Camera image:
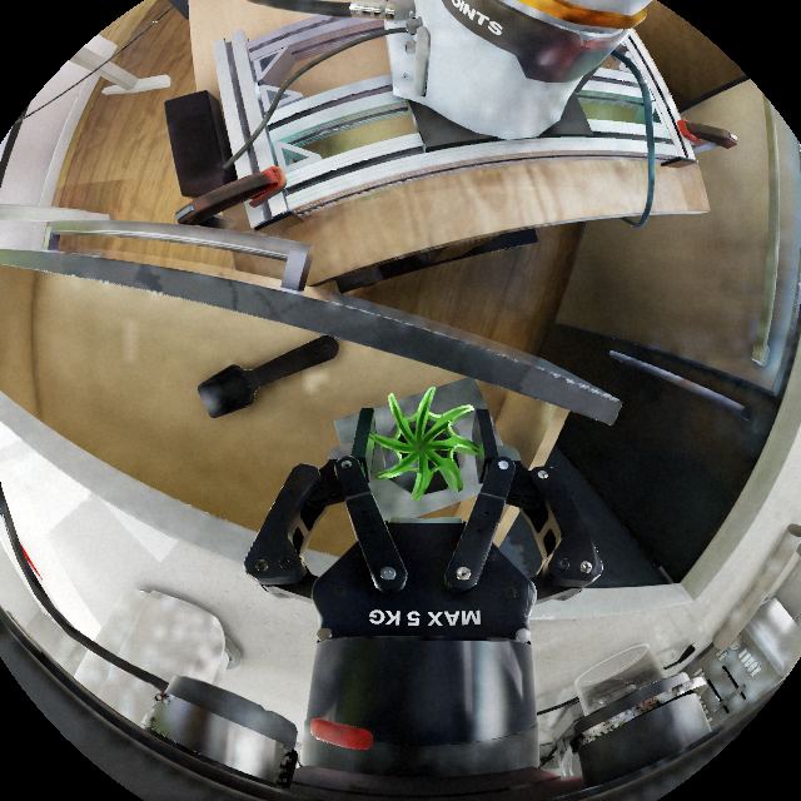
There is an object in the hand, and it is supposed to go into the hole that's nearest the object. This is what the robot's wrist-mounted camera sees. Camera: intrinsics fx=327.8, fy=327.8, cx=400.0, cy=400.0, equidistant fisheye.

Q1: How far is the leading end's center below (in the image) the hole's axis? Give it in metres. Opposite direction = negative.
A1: -0.001
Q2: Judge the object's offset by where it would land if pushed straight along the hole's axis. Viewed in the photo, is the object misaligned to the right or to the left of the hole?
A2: Left
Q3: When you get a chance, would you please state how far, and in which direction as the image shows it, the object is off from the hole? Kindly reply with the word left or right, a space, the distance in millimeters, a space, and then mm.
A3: left 3 mm
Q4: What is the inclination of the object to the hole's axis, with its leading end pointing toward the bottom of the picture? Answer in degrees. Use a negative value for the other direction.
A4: -8.9
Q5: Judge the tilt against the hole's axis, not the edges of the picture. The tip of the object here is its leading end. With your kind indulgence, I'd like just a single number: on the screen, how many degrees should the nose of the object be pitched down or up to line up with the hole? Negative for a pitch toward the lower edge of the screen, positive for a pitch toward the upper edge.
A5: -8.9°
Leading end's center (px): [420, 448]
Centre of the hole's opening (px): [423, 453]
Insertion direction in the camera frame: [0.02, 0.35, 0.94]
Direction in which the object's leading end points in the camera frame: [0.01, 0.20, 0.98]
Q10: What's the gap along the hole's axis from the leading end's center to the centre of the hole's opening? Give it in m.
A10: Hard to tell when looking along the axis: probably 0.002 to 0.026 m. A look from the side would help.
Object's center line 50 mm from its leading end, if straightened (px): [424, 427]
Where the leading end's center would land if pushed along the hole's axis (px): [419, 452]
